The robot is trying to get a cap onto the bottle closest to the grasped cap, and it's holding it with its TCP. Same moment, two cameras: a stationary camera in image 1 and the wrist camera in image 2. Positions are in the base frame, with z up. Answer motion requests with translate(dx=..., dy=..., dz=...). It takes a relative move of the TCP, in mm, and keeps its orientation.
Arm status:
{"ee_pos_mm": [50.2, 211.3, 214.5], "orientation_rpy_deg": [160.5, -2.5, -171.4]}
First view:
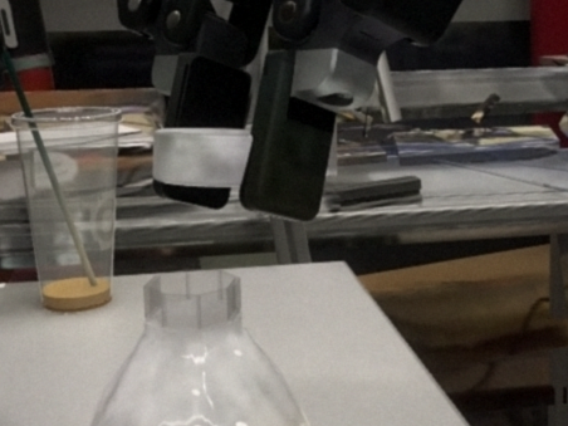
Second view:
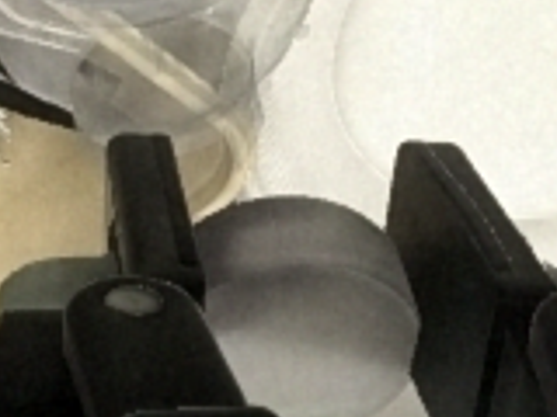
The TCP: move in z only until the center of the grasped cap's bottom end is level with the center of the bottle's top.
translate(dx=0.0, dy=0.0, dz=-26.8)

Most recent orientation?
[160.5, -2.5, -171.4]
